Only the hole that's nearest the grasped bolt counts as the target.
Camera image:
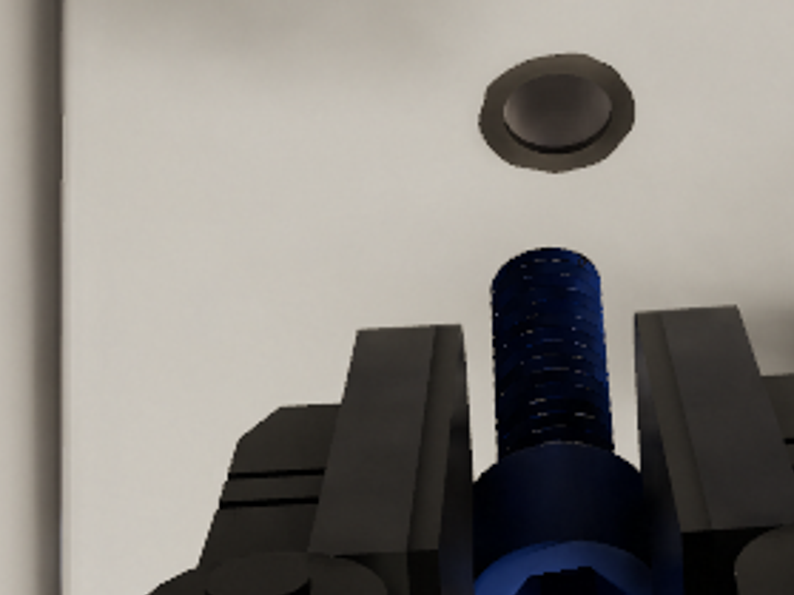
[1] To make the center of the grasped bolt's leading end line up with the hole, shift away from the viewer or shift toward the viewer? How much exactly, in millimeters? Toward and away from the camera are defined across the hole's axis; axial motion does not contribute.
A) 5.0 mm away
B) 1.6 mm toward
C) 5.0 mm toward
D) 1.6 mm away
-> D
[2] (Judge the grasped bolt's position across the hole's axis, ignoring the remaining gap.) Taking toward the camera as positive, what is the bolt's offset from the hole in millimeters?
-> 1.6 mm
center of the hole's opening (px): (557, 114)
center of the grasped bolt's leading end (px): (545, 282)
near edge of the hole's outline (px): (555, 73)
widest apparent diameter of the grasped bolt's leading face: 111 px
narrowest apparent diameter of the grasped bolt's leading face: 77 px
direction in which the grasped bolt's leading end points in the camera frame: [-0.06, -0.62, 0.78]
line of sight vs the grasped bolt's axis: 46°
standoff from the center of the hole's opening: 19.9 mm
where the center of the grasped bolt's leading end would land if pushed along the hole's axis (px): (534, 101)
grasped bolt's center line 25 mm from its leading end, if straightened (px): (562, 560)
